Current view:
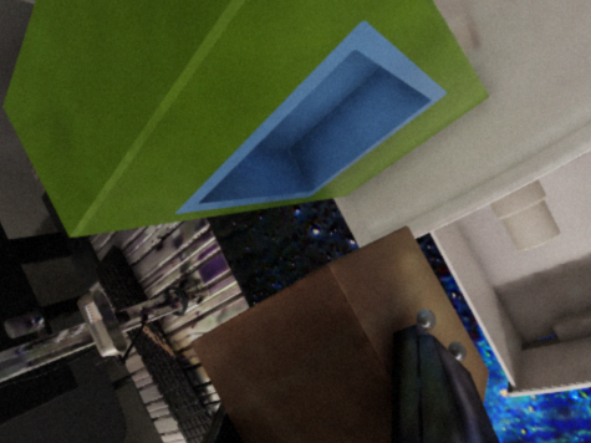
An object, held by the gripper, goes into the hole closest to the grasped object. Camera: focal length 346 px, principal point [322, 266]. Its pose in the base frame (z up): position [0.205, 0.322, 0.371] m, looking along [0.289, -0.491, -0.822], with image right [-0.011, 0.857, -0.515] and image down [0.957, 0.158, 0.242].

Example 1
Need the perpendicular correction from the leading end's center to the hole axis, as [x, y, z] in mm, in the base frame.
[-13.2, 19.2, -9.3]
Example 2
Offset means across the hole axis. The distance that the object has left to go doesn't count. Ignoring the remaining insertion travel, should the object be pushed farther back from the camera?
No.
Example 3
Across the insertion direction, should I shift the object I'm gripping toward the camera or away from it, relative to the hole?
I should shift it toward the camera.
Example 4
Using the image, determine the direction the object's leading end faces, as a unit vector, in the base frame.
[-0.83, -0.56, 0.01]
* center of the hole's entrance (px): [324, 147]
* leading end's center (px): [307, 278]
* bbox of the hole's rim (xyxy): [197, 48, 431, 203]
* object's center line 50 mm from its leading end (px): [382, 415]
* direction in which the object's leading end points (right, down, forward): [-0.48, -0.88, 0.03]
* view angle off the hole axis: 71°
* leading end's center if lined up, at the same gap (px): [376, 240]
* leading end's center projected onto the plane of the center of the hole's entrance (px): [259, 189]
